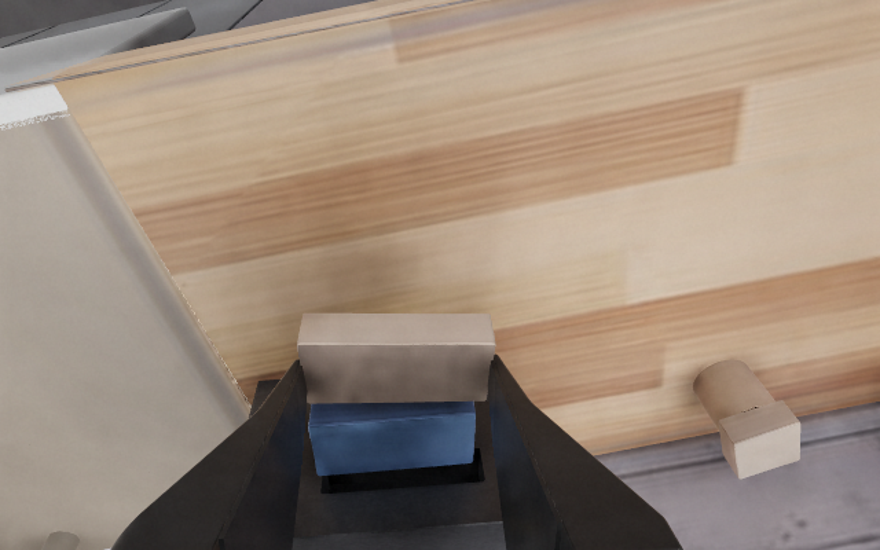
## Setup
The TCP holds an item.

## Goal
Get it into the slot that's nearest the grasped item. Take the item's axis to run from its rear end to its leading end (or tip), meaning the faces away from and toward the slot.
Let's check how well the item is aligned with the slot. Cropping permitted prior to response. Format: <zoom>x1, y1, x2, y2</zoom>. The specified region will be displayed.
<zoom>250, 280, 520, 550</zoom>
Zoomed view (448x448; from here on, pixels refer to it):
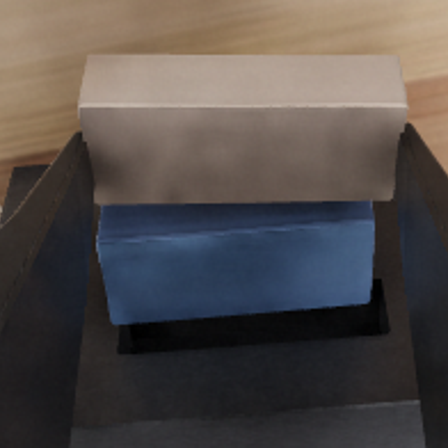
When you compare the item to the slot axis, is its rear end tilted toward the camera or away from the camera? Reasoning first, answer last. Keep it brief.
Leading end at [245, 176]
20 mm back along its center line: [245, 110]
If it were straight, that would be at [239, 103]
The difference has a component of 6.4 px toward the camera
At about 3.56 px/mm, that's 6.4 / 3.56 = 1.8 mm
Its rear end leans asin(1.8 / 20) = 5° that way, so its leading end points away from the camera
So: Toward
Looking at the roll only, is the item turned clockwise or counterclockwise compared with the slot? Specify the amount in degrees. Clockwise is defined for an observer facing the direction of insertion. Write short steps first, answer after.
Across its leading end, its midline runs from [97, 178] to [389, 175]
Matched to the slot, that would run from [97, 181] to [389, 172]
So it's rolled about 1° clockwise
So: Clockwise, 1°
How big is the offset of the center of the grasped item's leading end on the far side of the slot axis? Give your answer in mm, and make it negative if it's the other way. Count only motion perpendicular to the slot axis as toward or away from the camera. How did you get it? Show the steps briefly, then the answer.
Leading end at [245, 176], slot at [254, 315]
Gap along the axis ≈ 41.4 mm
Pushed straight in, it lands at [254, 302]
Its miss has a component of 12.4 px away from the camera
Scale that way ≈ 3.76 px/mm
Offset = 12.4 / 3.76 = 3.3 mm
So: 3.3
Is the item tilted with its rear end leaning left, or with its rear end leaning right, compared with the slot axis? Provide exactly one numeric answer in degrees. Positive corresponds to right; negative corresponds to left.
3
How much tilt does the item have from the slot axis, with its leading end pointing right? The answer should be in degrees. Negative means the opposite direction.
-3
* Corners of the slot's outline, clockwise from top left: [122, 296], [381, 278], [391, 335], [116, 355]
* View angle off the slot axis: 35°
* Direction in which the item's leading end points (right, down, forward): [-0.05, 0.77, 0.64]
